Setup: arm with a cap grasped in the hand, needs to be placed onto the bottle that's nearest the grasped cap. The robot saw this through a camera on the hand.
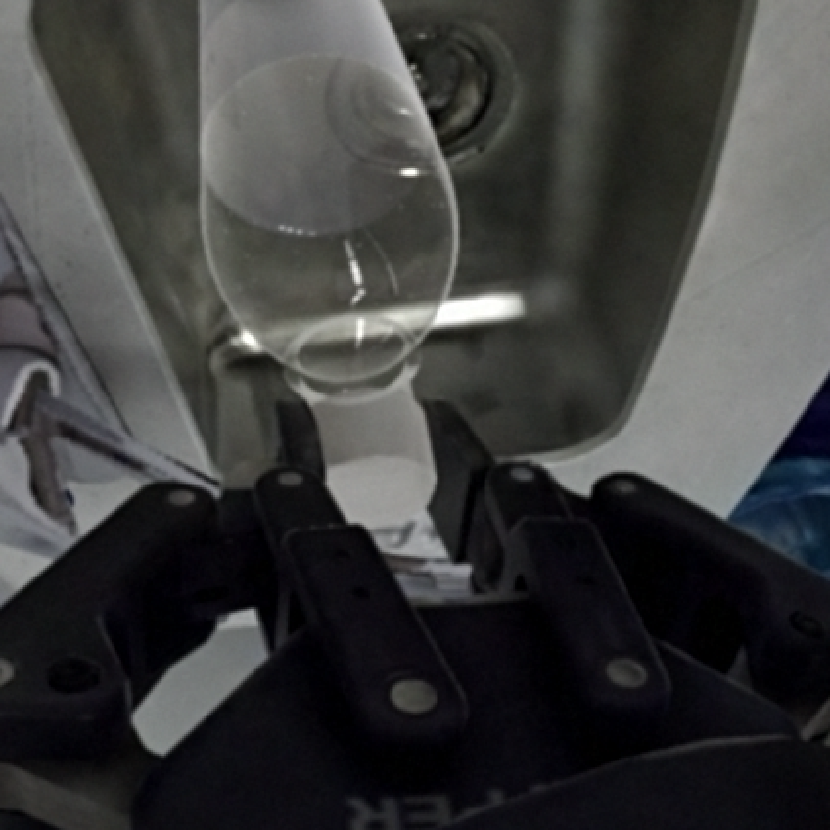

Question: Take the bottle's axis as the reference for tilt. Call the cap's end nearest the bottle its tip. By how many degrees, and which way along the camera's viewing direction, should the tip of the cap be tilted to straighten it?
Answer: 4° toward the camera
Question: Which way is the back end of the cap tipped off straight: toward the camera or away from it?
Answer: The back end is tipped toward the camera.
